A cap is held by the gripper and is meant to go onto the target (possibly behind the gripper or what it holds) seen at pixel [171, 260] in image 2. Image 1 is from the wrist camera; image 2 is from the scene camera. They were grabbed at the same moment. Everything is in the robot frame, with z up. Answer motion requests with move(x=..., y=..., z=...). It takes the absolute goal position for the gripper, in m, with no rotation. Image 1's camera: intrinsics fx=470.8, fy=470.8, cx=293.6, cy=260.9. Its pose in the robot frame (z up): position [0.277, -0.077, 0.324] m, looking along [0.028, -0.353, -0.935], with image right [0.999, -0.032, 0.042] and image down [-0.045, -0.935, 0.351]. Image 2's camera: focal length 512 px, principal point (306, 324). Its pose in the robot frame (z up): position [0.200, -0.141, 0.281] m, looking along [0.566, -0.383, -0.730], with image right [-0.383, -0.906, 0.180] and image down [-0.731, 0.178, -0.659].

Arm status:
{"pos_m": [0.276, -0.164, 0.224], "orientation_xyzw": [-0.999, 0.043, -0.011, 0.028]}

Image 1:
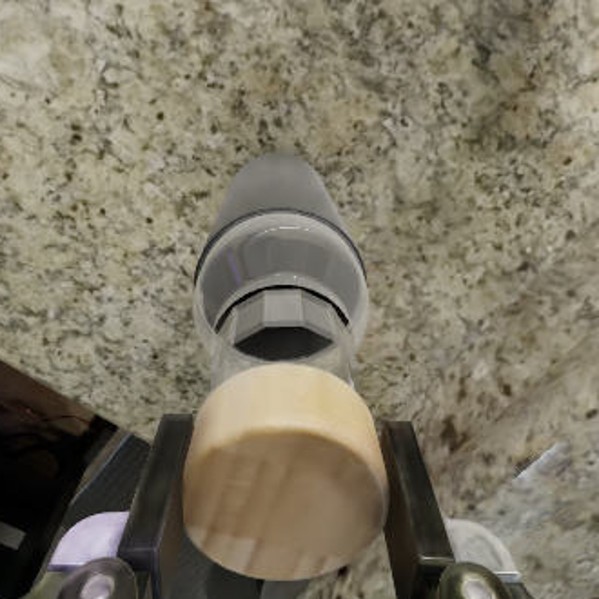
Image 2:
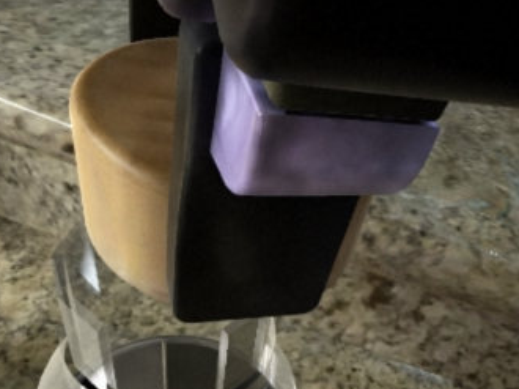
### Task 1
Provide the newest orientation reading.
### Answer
[-0.999, 0.043, -0.011, 0.028]
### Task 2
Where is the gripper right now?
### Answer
[0.276, -0.164, 0.224]
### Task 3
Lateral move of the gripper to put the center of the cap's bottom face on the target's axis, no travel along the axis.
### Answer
move(x=0.277, y=-0.154, z=0.224)
